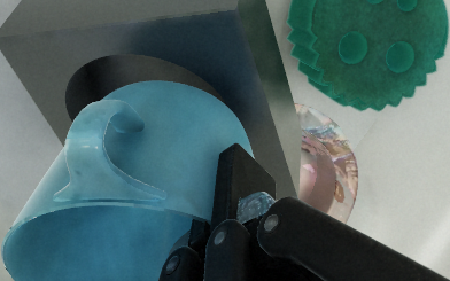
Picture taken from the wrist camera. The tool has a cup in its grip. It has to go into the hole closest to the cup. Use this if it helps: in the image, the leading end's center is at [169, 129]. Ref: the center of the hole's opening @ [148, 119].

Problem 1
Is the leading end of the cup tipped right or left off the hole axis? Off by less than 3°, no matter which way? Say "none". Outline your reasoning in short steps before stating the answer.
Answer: Leading end at [169, 129]
50 mm back along its center line: [149, 239]
If it were straight, that would be at [137, 236]
The difference has a component of 12.2 px right
At about 2.74 px/mm, that's 12.2 / 2.74 = 4.5 mm
Its tail end leans asin(4.5 / 50) = 5° that way, so its leading end points left
=> Left
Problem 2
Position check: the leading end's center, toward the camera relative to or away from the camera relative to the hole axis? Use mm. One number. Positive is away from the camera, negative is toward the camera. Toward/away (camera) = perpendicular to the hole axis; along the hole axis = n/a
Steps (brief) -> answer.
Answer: Leading end at [169, 129], hole at [148, 119]
Gap along the axis ≈ 10.6 mm
Pushed straight in, it lands at [174, 111]
Its miss has a component of 15.8 px toward the camera
Scale that way ≈ 1.4 px/mm
Offset = 15.8 / 1.4 = 11.3 mm
=> -11.3
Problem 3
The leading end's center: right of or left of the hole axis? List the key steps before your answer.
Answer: Leading end at [169, 129], hole at [148, 119]
Gap along the axis ≈ 10.6 mm
Pushed straight in, it lands at [174, 111]
Its miss has a component of 22.1 px right
Scale that way ≈ 2.17 px/mm
Offset = 22.1 / 2.17 = 10.2 mm
=> Right
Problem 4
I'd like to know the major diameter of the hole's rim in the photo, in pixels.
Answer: 176 px
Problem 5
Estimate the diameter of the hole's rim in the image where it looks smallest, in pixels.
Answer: 111 px
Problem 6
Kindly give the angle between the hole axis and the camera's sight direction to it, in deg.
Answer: 52°
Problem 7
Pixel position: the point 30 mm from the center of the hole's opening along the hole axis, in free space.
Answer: [130, 173]
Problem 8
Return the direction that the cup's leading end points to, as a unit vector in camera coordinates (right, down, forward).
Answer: [0.10, -0.62, 0.78]
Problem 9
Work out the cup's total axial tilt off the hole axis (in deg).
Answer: 5°
